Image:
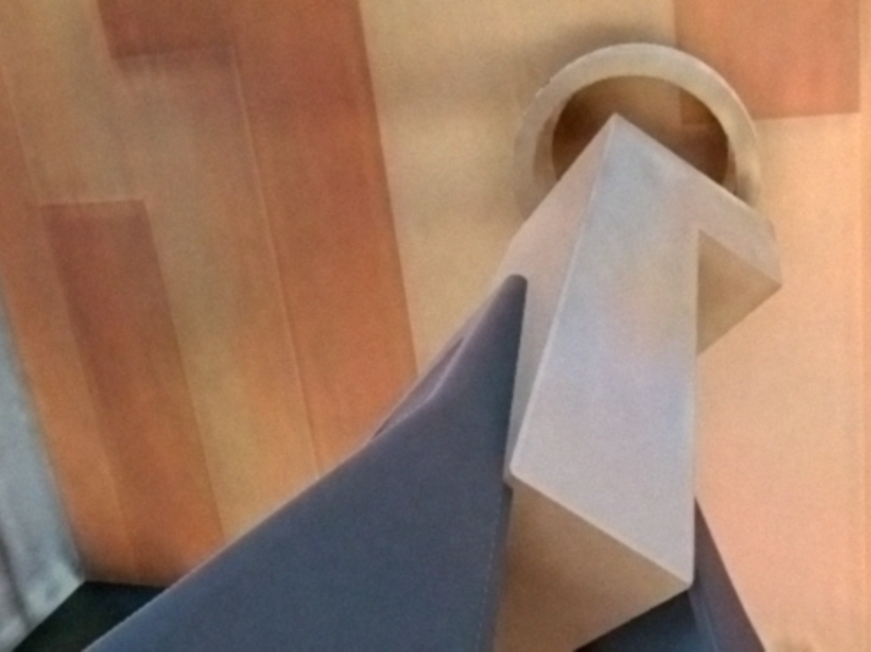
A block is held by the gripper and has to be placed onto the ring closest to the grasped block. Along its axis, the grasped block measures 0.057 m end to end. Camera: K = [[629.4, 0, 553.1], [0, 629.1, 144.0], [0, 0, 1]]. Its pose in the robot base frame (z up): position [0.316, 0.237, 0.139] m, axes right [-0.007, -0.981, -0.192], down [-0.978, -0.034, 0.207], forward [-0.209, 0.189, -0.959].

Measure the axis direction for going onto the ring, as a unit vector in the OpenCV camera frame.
[0.19, -0.21, 0.96]

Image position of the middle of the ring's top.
(631, 175)

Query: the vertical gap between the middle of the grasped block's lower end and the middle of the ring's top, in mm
5.3 mm

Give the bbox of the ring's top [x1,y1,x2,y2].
[511, 49, 761, 291]

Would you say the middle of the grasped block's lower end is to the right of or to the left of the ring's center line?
Right

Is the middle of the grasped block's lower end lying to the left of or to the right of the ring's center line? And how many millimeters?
Right, 2.6 mm

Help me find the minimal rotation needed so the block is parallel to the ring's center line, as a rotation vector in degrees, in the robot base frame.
[1, 15, 0]

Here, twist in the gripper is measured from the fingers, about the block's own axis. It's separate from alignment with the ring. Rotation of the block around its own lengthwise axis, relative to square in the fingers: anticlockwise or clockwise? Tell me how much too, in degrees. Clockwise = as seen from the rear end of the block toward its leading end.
Anticlockwise, 6°

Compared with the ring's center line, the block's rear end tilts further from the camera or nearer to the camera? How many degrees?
Further, 15°

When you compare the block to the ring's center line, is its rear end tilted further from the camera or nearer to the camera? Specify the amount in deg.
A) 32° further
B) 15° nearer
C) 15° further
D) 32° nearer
C

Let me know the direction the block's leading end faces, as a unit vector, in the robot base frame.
[0.26, -0.02, -0.97]

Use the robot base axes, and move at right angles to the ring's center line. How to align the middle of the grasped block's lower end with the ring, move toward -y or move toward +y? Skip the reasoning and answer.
+y

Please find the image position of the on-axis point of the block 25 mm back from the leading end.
(615, 348)

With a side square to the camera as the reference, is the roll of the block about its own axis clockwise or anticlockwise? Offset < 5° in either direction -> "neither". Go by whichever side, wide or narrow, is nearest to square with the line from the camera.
Clockwise

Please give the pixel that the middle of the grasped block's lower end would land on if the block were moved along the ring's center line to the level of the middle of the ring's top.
(637, 219)

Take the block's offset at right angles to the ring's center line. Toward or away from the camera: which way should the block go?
Toward the camera

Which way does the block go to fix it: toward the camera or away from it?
Toward the camera, 7.1 mm.

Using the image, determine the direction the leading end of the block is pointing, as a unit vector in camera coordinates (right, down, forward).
[0.21, -0.45, 0.87]

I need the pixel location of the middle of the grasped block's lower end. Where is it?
(635, 230)
